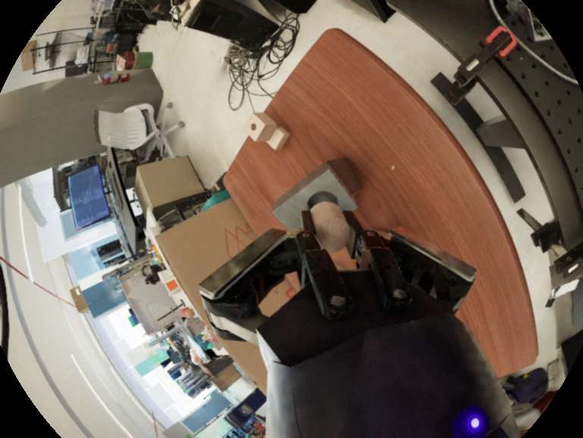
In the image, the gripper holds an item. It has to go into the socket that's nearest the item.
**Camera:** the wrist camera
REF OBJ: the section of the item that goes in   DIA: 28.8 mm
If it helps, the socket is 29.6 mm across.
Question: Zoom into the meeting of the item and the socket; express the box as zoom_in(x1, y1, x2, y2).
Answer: zoom_in(280, 150, 380, 250)
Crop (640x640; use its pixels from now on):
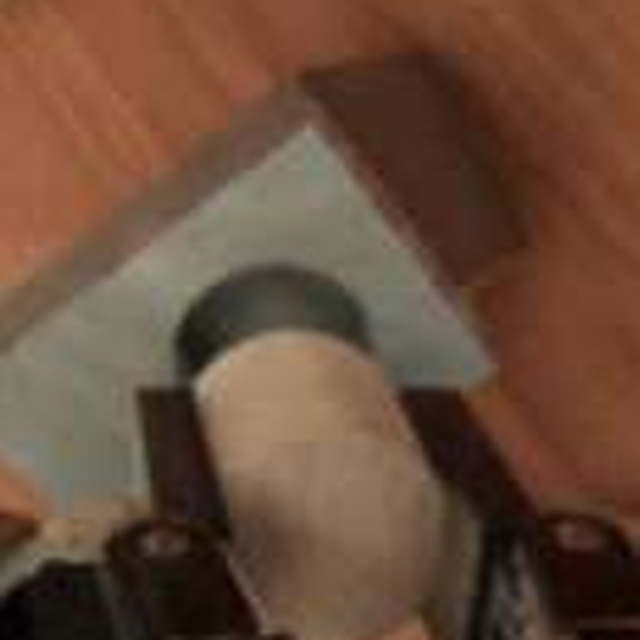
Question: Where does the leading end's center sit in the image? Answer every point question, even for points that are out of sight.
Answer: [287, 434]
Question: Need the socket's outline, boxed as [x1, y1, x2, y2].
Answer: [172, 263, 377, 452]
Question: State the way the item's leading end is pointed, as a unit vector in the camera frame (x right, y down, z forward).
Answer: [-0.02, -0.42, 0.91]
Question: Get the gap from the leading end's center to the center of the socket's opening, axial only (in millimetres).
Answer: 23.7
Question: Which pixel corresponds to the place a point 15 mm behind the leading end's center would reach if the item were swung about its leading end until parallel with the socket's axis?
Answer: [296, 488]
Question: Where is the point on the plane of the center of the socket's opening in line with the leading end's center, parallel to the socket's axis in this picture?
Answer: [276, 362]
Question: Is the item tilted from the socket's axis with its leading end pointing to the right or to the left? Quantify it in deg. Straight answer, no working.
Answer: 5 degrees left
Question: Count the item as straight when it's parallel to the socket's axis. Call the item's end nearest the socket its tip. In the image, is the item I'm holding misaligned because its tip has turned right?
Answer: No
